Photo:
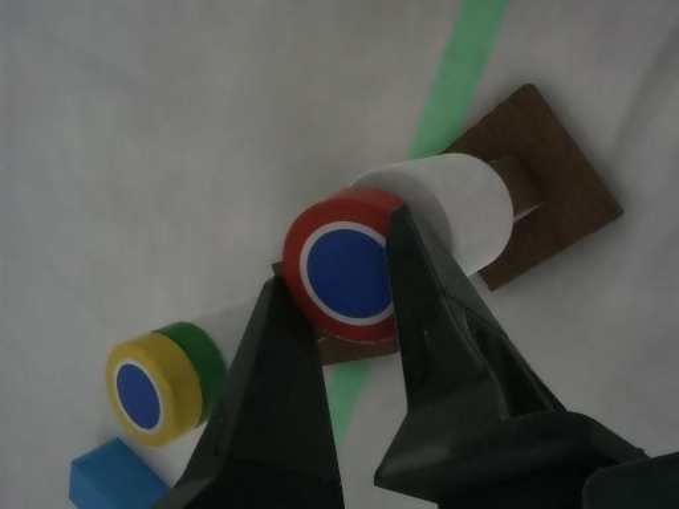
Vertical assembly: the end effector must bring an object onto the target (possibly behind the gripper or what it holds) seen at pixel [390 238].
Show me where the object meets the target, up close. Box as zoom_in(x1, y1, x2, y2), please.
zoom_in(240, 110, 530, 400)
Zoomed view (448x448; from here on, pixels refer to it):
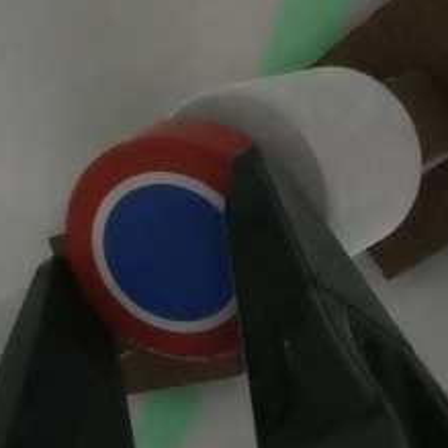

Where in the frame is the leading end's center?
(197, 225)

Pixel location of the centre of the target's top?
(231, 198)

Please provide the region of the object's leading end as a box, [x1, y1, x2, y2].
[96, 115, 308, 326]

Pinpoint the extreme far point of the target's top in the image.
(151, 230)

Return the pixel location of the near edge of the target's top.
(324, 161)

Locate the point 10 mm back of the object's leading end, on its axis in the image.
(177, 247)

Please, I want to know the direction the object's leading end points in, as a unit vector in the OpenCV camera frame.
[0.38, -0.37, 0.85]

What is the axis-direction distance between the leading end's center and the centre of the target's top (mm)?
7

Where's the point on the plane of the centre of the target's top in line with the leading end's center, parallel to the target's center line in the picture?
(218, 217)

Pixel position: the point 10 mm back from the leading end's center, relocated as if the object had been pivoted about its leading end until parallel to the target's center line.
(165, 238)

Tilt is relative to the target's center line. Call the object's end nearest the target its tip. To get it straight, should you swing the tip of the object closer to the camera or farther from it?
closer

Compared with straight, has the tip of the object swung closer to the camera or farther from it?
farther

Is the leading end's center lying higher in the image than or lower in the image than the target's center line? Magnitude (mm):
2 mm lower

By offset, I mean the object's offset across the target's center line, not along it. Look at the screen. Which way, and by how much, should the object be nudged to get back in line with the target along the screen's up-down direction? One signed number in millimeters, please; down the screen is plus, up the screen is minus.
-2 mm

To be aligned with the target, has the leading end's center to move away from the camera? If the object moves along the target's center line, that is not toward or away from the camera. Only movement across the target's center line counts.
no

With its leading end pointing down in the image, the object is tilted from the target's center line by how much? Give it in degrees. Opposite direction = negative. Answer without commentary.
-12

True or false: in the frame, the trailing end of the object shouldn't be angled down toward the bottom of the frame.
True
